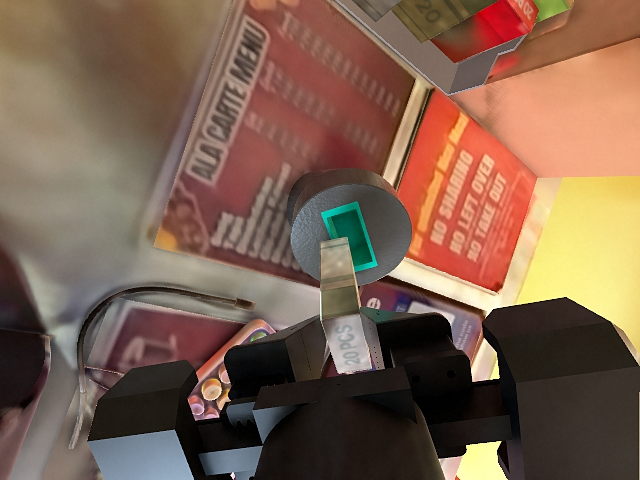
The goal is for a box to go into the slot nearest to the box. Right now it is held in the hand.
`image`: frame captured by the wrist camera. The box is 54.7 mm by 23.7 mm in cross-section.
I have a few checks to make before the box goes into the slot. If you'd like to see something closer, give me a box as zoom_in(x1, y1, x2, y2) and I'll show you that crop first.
zoom_in(200, 170, 430, 400)
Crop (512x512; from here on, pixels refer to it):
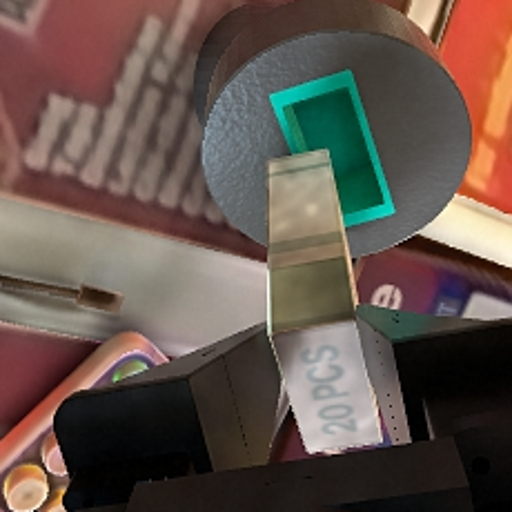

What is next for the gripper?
Twist the box 6.6 degrees counterclockwise, as seen from its tail end. Shift the box 13 mm right and 16 mm towards the camera. Then push it straight in.

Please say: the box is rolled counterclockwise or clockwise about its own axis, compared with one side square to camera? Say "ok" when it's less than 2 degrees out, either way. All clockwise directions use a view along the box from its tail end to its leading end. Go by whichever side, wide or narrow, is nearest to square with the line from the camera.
counterclockwise
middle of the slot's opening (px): (335, 157)
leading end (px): (310, 211)
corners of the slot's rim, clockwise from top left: (281, 106), (347, 86), (385, 203), (325, 220)
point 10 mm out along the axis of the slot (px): (338, 171)
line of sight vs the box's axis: 37.5 degrees
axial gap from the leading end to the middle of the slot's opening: 11 mm
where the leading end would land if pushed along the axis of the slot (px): (308, 195)
